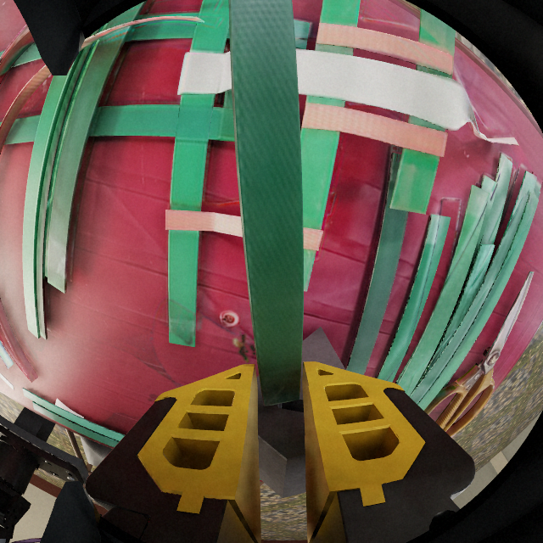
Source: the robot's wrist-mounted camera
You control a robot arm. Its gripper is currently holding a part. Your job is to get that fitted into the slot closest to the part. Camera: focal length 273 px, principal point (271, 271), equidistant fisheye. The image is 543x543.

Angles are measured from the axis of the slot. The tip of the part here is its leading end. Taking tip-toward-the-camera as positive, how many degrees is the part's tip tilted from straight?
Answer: -5 degrees
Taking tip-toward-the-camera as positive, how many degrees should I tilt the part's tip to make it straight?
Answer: 5 degrees
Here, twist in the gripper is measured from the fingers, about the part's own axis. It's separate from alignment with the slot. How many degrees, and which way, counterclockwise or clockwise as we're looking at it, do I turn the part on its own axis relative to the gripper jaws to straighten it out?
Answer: 7 degrees clockwise
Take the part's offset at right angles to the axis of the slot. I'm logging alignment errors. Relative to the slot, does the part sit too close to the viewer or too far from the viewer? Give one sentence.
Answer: It sits too close to the viewer.
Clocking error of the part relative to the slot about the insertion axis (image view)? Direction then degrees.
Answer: CCW 22 deg
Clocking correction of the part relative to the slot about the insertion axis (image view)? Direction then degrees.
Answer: CW 22 deg
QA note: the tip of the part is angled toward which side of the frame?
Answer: Right
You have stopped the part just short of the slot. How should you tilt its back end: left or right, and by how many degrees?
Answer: Right, 4°
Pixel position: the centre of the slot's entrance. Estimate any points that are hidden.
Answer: (301, 405)
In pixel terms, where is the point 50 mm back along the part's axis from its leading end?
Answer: (272, 296)
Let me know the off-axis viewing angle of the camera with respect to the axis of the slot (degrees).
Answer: 39°
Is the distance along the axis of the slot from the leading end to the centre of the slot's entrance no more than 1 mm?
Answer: No
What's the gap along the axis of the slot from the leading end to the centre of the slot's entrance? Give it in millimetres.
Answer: 7 mm
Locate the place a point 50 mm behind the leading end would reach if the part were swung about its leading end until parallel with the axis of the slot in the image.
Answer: (285, 289)
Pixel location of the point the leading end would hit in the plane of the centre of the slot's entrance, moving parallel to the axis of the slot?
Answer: (280, 413)
